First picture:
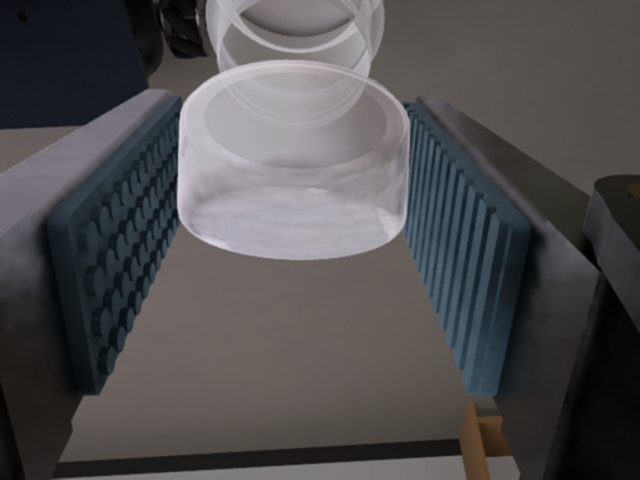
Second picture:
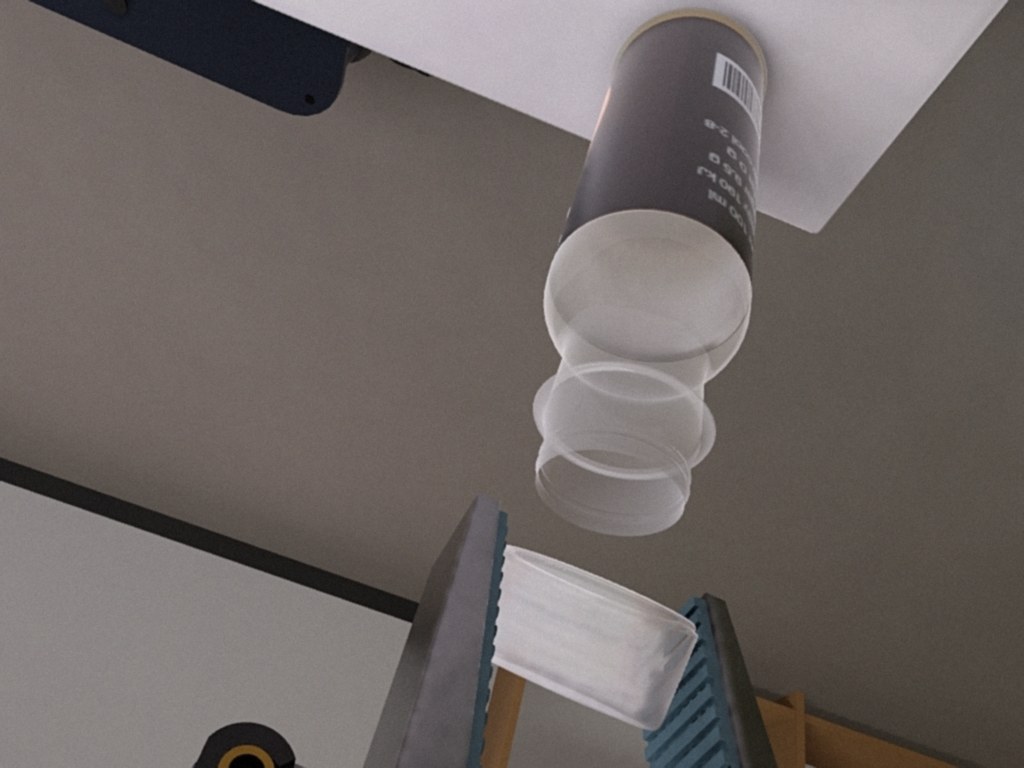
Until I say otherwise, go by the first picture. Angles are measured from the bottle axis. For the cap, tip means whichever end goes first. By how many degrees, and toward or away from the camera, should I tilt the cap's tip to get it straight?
23 degrees, away from the camera.
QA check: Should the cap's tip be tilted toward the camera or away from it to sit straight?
The tip should be tilted 23° away from the camera.
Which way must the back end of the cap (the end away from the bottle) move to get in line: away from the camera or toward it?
Toward it
